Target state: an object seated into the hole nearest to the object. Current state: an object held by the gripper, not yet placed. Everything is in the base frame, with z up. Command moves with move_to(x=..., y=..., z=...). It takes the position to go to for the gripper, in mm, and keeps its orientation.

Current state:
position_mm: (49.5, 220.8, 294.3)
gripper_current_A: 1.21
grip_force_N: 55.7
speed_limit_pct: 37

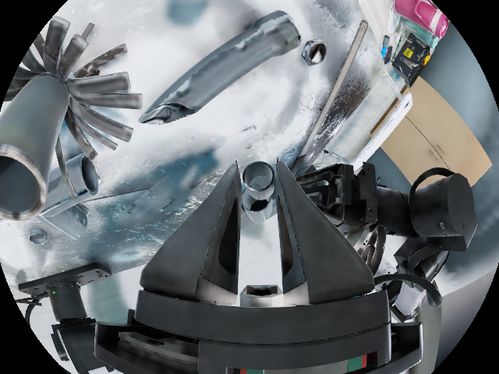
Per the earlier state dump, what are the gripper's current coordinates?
(49.5, 220.8, 294.3)
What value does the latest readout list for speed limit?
37%
